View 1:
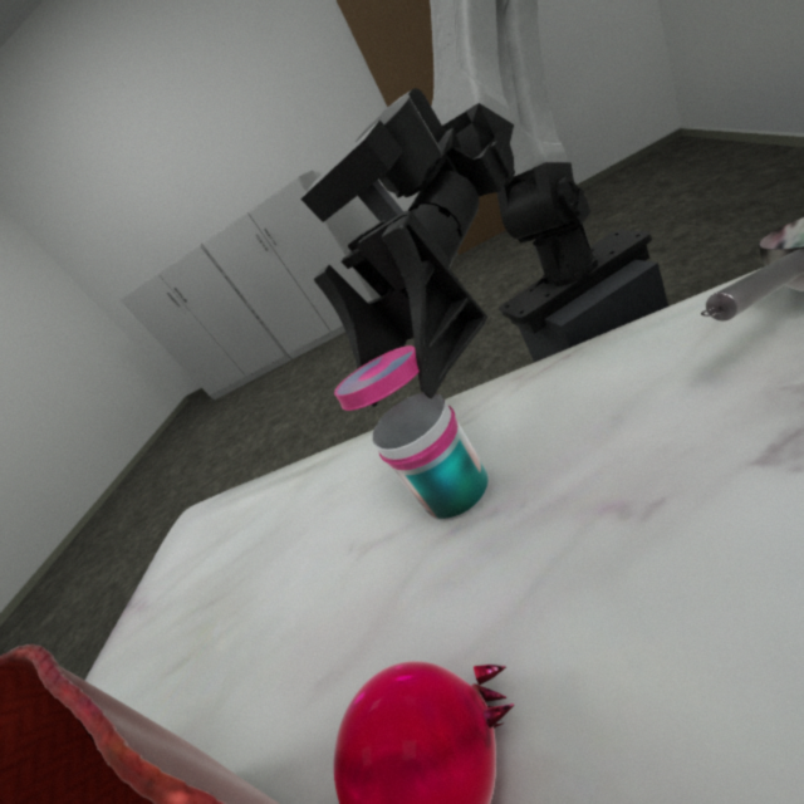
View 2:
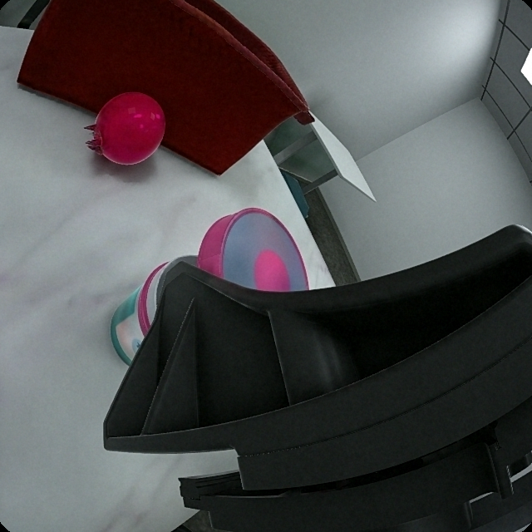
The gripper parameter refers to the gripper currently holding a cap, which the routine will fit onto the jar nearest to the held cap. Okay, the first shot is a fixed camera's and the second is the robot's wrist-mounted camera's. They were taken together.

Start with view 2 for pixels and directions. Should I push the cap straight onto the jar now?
Not yet. Swing the cap's tail end 9.7° toward the top of the picture, pivoting on its leading end. Move the cap 1 mm to the near side. Then push it straight on.
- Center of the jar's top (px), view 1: (407, 419)
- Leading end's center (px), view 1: (382, 383)
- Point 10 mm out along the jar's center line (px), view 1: (401, 410)
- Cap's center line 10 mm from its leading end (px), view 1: (376, 373)
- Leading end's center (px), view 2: (253, 284)
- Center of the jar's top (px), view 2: (206, 306)
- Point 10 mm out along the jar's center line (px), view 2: (216, 301)
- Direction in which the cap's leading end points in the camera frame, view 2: [-0.80, 0.22, 0.56]
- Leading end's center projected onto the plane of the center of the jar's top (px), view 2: (206, 306)
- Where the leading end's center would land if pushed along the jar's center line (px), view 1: (406, 419)
